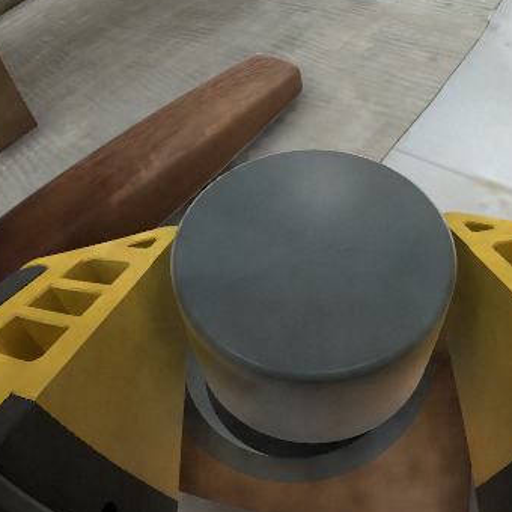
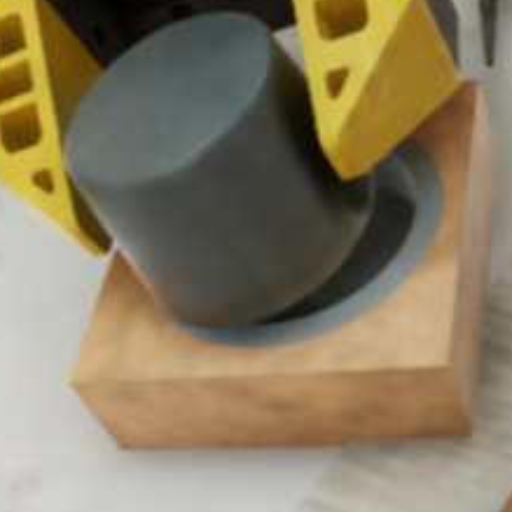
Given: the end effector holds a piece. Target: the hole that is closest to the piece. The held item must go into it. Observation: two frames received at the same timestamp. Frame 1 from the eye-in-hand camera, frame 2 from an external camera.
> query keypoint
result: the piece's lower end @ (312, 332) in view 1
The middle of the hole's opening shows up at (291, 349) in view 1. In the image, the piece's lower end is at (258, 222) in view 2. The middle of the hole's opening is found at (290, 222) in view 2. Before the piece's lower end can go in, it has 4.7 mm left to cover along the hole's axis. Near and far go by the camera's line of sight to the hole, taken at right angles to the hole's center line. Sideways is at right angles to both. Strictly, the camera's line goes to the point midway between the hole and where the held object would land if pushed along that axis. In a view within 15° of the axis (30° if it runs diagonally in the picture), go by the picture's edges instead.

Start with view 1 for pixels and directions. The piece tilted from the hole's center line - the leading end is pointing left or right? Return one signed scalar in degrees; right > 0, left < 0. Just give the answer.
-9
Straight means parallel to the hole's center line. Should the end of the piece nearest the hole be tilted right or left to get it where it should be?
right
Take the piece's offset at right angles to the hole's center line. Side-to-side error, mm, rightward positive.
7 mm
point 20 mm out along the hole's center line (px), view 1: (275, 324)
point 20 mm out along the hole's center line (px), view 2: (263, 160)
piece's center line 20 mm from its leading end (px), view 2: (216, 166)
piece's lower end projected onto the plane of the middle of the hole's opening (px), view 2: (264, 236)
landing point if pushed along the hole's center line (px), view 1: (315, 338)
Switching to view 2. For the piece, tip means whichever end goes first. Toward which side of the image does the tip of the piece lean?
Right
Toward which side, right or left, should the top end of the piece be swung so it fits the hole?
right
